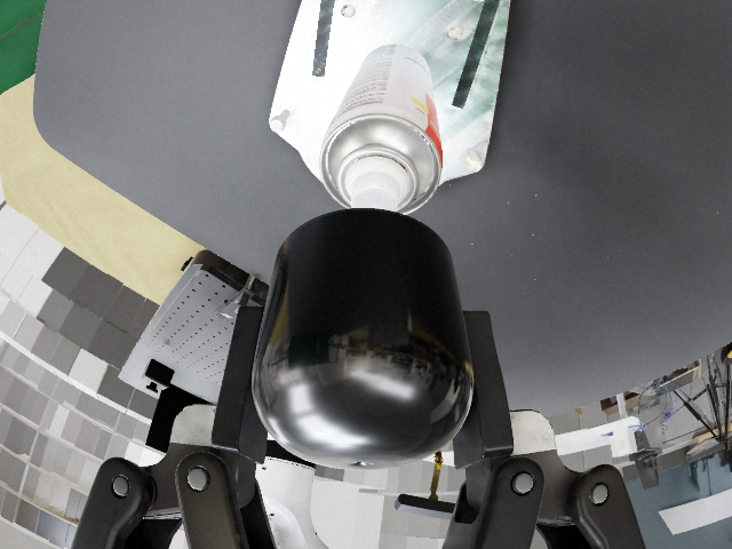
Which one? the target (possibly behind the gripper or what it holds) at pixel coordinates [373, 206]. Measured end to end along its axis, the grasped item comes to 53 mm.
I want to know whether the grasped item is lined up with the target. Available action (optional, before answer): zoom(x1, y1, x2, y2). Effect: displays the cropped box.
zoom(190, 40, 580, 430)
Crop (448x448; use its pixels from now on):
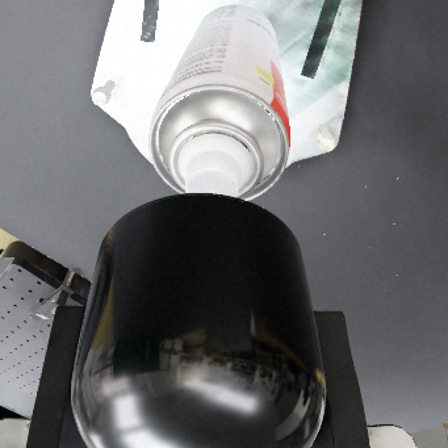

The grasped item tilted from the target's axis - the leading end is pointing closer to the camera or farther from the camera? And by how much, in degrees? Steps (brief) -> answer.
If it were straight, the grasped item would be seen about 51° from end-on
It's seen about 49° from end-on
Its rear end leans 51 - 49 = 2° closer to the camera, so its leading end points farther from the camera
Final answer: Farther, 2 degrees

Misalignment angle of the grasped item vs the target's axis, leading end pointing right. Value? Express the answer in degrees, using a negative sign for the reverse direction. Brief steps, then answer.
Leading end at (200, 274)
30 mm back along its center line: (198, 381)
If it were straight, that would be at (183, 382)
The difference has a component of 14.7 px right
At about 4.71 px/mm, that's 14.7 / 4.71 = 3.1 mm
Its rear end leans asin(3.1 / 30) = 6° that way, so its leading end points left
Final answer: -6

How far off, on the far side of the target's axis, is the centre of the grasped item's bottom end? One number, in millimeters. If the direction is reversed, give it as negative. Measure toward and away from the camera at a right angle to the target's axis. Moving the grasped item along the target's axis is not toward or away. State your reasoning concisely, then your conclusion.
Leading end at (200, 274), target at (211, 191)
Gap along the axis ≈ 31.4 mm
Pushed straight on, it lands at (212, 197)
Its miss has a component of 6.2 px farther from the camera
Scale that way ≈ 2.5 px/mm
Offset = 6.2 / 2.5 = 2.5 mm
Final answer: 2.5
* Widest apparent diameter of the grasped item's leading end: 204 px
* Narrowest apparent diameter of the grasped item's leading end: 138 px
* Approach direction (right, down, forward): [0.11, -0.76, 0.64]
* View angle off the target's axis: 39 degrees
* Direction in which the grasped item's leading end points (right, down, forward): [0.01, -0.74, 0.67]
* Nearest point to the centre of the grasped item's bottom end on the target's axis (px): (198, 268)
